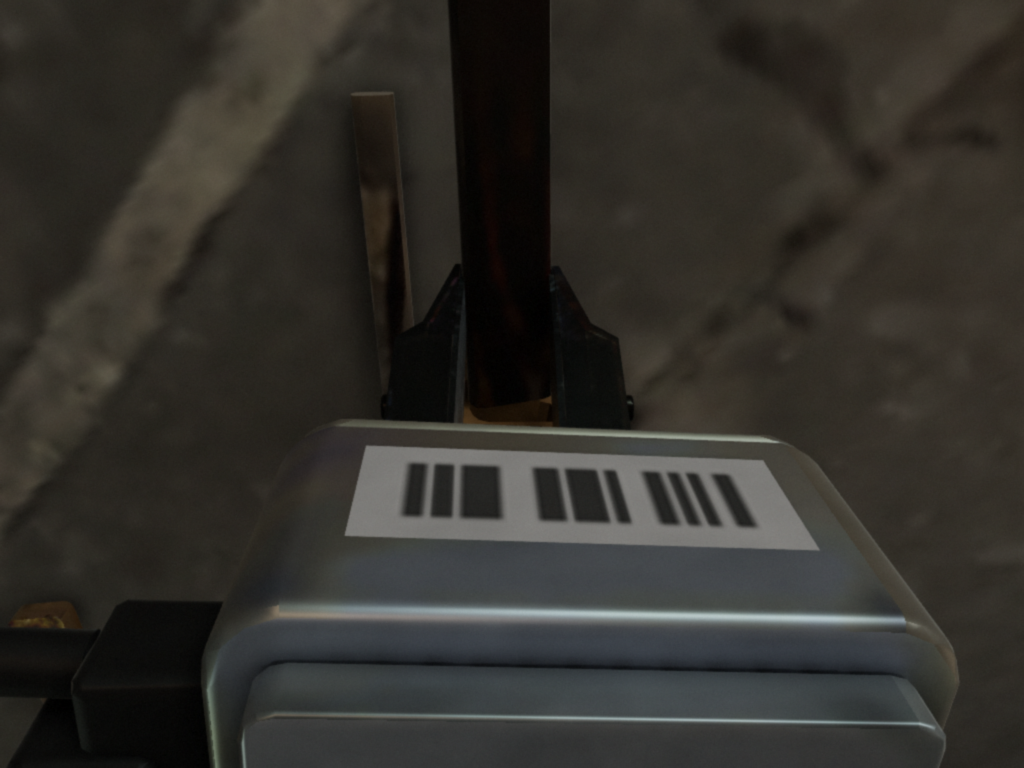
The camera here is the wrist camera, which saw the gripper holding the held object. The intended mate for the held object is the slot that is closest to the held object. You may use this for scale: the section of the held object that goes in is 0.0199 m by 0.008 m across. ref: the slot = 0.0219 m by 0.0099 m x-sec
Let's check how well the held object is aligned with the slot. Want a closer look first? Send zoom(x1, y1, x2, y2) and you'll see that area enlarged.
zoom(290, 50, 700, 460)
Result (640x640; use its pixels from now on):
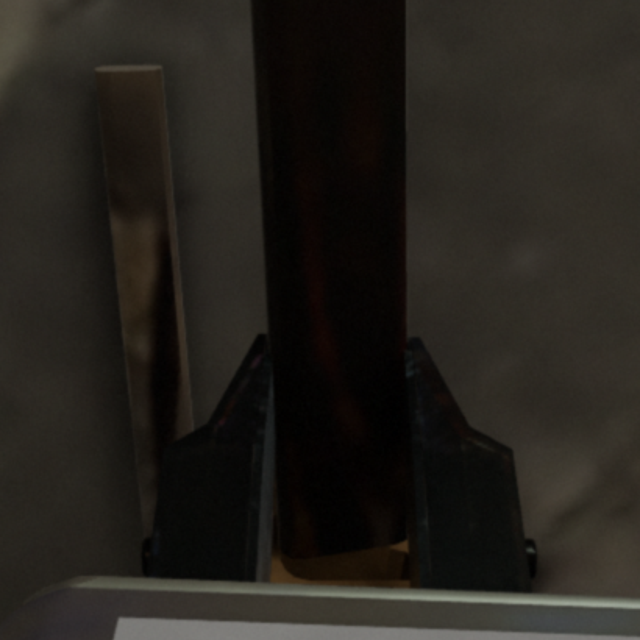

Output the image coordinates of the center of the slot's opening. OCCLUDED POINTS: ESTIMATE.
x=351, y=564

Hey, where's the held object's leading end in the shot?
x=343, y=540

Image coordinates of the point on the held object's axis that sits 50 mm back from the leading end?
x=335, y=215

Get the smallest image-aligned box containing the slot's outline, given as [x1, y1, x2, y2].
[280, 548, 422, 580]

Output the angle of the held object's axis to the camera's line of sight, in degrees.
61°

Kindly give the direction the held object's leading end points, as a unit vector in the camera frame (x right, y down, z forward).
[0.02, 0.88, 0.47]

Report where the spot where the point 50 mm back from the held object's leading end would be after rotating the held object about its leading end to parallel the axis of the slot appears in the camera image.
x=399, y=216

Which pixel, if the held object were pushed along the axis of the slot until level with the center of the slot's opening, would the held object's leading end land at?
x=341, y=555

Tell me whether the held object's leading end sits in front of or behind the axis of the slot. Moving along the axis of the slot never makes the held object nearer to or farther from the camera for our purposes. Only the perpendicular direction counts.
Behind

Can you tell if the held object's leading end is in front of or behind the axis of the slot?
Behind

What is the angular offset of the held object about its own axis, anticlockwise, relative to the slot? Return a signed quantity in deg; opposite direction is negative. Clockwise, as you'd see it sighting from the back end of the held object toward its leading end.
+1

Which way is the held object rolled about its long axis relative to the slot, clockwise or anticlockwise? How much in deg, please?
Anticlockwise, 1°

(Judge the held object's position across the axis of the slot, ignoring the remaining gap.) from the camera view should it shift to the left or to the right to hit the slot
to the right

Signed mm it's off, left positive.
1.8 mm

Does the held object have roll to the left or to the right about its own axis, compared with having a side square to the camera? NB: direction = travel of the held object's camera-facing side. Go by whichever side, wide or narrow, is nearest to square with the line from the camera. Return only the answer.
Right

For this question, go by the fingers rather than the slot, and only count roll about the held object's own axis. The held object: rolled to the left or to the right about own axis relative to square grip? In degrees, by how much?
Right, 17°

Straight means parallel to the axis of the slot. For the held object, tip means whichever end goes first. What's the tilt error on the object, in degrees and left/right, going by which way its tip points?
10° right

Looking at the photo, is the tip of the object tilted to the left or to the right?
To the right.

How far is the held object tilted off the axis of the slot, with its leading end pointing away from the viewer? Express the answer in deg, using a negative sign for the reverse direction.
+3
